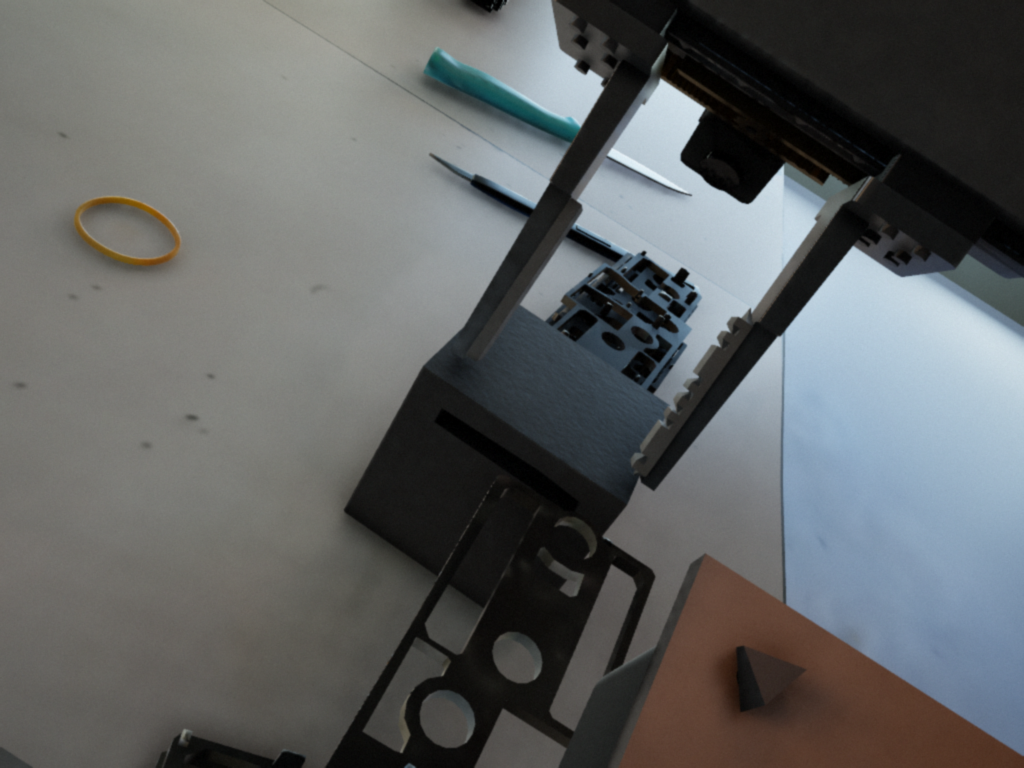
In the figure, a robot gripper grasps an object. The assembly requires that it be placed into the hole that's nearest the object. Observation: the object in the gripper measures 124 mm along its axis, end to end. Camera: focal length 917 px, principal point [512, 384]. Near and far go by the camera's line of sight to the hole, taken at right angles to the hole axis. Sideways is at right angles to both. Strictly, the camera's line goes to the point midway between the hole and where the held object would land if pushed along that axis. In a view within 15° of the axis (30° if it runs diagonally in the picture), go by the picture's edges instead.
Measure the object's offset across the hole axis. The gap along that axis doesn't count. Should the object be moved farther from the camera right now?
Yes

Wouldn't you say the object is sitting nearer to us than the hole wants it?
Yes

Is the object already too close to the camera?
Yes

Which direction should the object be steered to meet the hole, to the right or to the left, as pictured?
It should be steered to the left.

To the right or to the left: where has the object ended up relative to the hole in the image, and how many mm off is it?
To the right, 20 mm

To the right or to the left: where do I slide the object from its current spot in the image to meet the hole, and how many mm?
To the left, 20 mm

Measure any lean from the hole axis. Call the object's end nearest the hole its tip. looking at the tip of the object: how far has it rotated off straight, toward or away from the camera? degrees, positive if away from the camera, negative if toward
-12°

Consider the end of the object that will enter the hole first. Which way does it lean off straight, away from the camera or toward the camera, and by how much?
Toward the camera, 12°
